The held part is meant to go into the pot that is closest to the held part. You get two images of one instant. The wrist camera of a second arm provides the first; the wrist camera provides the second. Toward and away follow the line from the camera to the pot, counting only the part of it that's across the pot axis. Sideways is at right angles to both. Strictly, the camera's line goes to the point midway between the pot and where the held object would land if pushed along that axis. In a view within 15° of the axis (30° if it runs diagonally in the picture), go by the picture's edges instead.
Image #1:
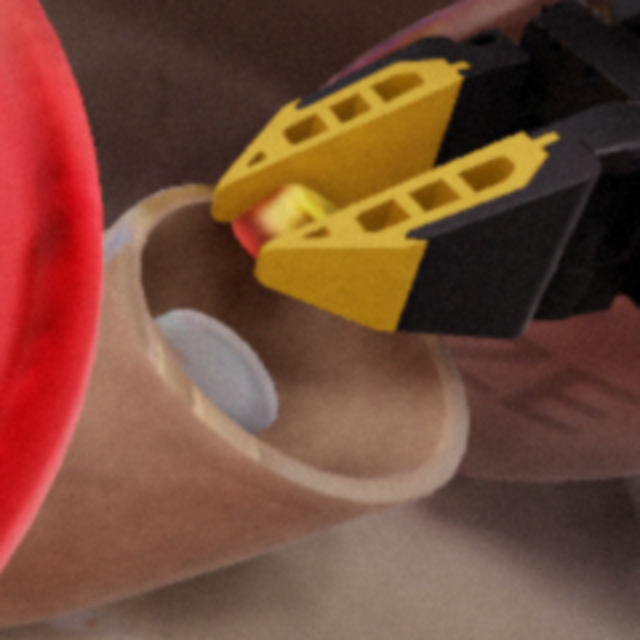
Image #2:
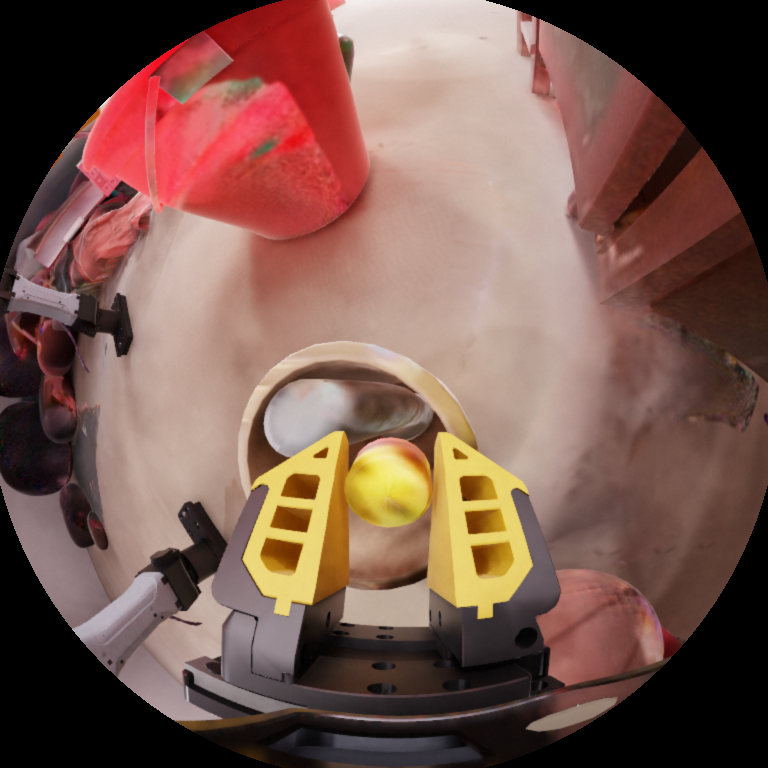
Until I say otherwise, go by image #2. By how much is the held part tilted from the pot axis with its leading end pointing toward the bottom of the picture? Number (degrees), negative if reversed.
-8
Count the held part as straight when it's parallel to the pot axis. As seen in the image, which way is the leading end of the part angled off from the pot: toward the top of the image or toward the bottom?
top
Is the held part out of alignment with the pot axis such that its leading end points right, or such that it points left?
left
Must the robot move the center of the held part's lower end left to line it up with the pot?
yes
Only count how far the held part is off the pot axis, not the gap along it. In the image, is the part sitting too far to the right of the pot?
Yes
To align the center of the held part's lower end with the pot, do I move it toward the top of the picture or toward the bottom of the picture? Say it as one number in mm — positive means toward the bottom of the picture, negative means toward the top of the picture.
10.1
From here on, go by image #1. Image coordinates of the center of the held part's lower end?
(269, 250)
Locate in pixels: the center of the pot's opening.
(294, 331)
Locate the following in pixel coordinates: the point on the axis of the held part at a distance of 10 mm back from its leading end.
(301, 229)
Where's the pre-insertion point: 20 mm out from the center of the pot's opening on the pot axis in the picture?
(358, 295)
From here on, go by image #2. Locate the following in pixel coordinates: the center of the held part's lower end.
(391, 473)
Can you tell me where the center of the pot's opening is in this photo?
(336, 484)
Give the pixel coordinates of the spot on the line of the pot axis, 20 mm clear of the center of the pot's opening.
(314, 500)
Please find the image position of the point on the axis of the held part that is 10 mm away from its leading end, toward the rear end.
(389, 486)
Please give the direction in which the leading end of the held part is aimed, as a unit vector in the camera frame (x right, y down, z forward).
[0.11, -0.15, 0.98]
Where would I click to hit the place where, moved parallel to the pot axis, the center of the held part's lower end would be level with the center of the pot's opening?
(395, 469)
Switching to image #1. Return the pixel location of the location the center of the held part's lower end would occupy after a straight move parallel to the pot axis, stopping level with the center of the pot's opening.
(252, 261)
